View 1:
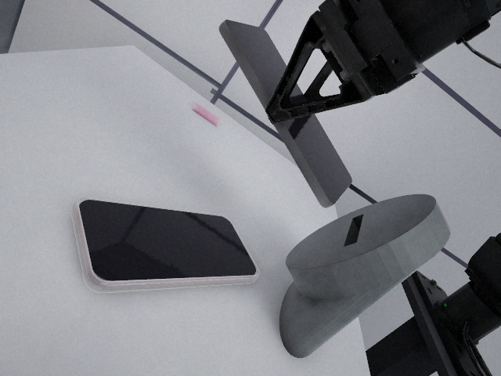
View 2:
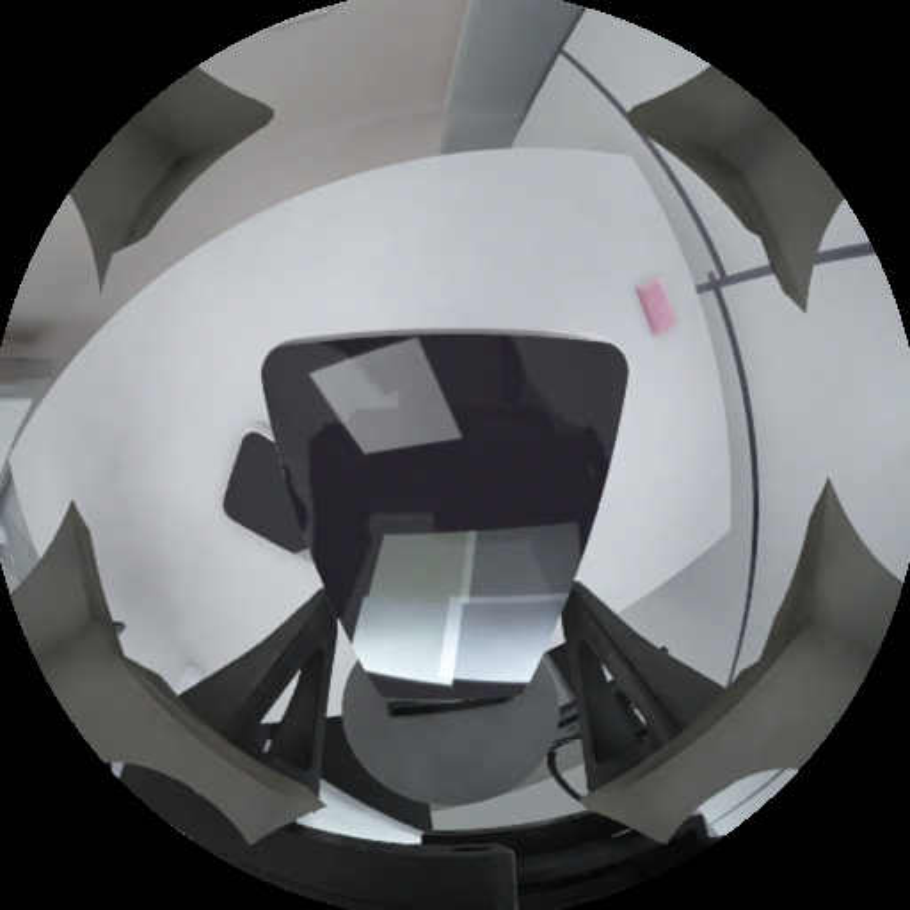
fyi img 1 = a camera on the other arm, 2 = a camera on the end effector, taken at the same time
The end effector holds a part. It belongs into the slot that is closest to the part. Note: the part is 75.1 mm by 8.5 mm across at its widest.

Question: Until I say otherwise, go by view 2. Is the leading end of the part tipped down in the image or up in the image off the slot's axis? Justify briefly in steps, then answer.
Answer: Leading end at (451, 693)
50 mm back along its center line: (449, 654)
If it were straight, that would be at (453, 660)
The difference has a component of 6.0 px up in the image
At about 2.17 px/mm, that's 6.0 / 2.17 = 2.8 mm
Its back end leans asin(2.8 / 50) = 3° that way, so its leading end points down in the image
So: Down

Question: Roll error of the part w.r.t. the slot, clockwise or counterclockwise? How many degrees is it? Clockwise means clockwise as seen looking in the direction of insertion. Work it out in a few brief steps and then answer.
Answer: Across its leading end, its midline runs from (385, 690) to (517, 689)
Matched to the slot, that would run from (385, 699) to (515, 681)
So it's rolled about 8° clockwise
So: 8° clockwise

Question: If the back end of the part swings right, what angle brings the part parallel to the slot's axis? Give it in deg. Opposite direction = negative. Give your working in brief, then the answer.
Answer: Leading end at (451, 693)
50 mm back along its center line: (449, 654)
If it were straight, that would be at (453, 660)
The difference has a component of 3.3 px left
At about 2.51 px/mm, that's 3.3 / 2.51 = 1.3 mm
Its back end leans asin(1.3 / 50) = 1° that way, so its leading end points right
So: 1

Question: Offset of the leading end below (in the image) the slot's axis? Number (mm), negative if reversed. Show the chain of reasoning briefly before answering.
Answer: Leading end at (451, 693), slot at (450, 703)
Gap along the axis ≈ 32.3 mm
Pushed straight in, it lands at (450, 706)
Its miss has a component of 3.3 px down in the image
Scale that way ≈ 1.45 px/mm
Offset = 3.3 / 1.45 = 2.3 mm
So: 2.3
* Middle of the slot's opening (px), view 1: (354, 228)
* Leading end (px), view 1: (340, 194)
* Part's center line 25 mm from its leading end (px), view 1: (325, 169)
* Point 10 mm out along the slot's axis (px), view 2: (451, 699)
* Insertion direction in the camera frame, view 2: [-0.02, 0.85, 0.52]
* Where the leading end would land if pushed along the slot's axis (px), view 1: (356, 228)

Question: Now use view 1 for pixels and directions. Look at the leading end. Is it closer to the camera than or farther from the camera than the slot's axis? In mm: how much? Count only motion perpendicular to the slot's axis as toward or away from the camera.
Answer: 1.0 mm closer
